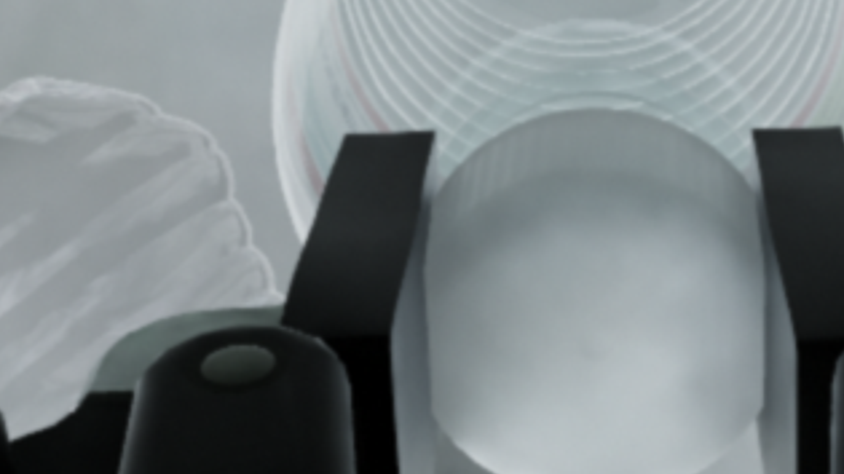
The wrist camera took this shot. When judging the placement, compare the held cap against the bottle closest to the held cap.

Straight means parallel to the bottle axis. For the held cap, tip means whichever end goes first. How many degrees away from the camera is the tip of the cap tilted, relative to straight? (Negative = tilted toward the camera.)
-4°
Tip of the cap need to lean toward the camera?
No
